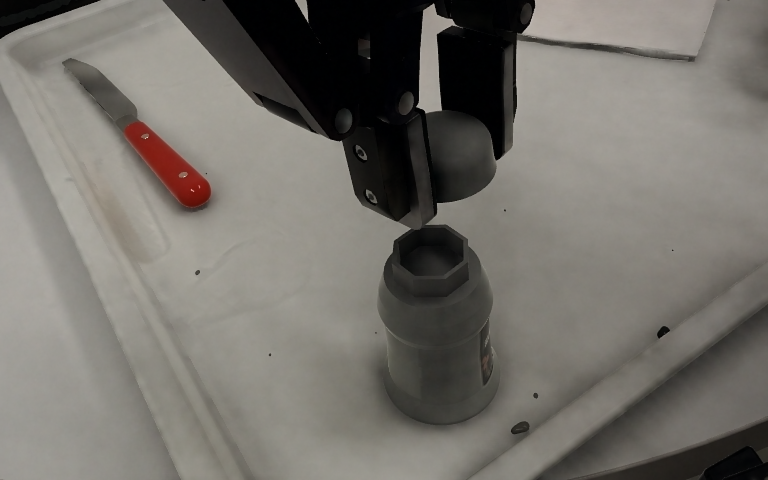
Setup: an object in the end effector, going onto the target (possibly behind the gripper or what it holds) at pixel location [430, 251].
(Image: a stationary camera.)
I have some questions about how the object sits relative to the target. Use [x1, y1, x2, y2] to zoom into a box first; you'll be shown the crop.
[330, 80, 550, 300]
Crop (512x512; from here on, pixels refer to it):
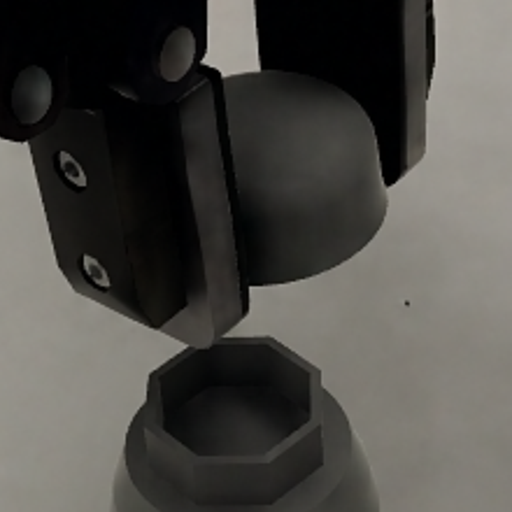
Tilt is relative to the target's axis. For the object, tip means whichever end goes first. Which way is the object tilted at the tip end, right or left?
Right
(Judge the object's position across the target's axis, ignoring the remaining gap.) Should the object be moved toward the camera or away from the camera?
toward the camera
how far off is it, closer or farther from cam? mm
farther, 9.6 mm
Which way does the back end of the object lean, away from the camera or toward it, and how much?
Away from the camera, 2 degrees.
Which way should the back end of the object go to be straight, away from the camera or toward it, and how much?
Toward the camera, 2 degrees.
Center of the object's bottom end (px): x=262, y=205
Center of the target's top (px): x=233, y=397
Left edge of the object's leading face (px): x=140, y=218
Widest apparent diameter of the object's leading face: 248 px
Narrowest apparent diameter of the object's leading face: 151 px
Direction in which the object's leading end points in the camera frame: [0.14, 0.72, 0.68]
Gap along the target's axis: 24.4 mm
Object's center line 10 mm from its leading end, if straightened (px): x=258, y=141
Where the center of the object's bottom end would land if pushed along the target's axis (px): x=271, y=344
